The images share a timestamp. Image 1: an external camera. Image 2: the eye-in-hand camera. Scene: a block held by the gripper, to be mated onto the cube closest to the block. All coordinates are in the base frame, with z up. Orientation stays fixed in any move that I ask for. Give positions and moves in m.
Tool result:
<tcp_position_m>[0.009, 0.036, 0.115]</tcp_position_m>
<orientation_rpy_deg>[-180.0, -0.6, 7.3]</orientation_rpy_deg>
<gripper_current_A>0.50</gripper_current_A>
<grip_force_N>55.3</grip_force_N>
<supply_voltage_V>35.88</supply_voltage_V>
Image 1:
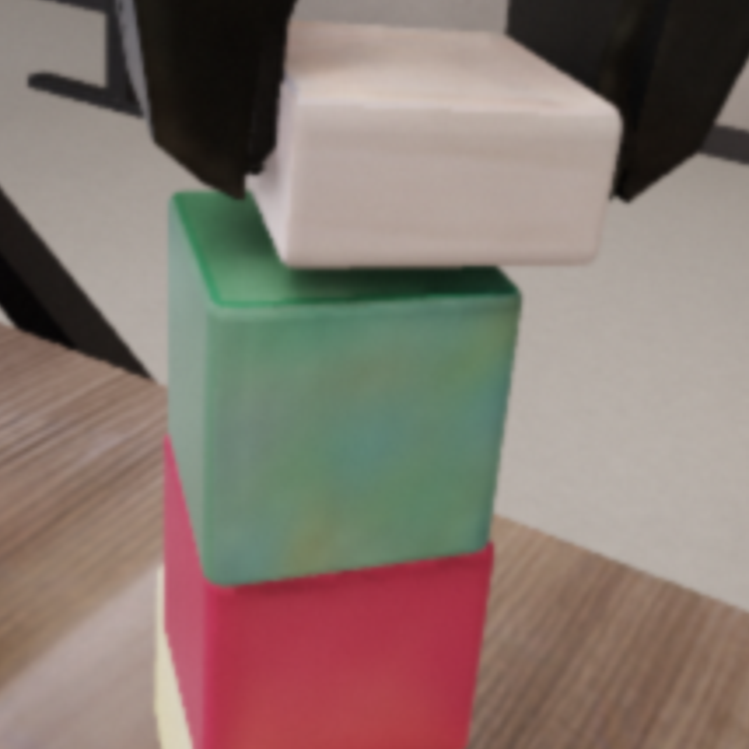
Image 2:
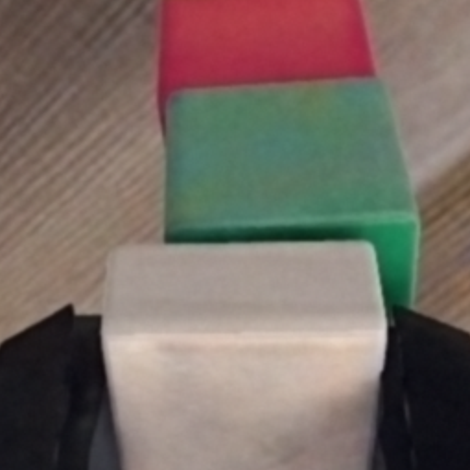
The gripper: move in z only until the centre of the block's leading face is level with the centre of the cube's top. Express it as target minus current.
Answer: [0.000, 0.000, -0.003]
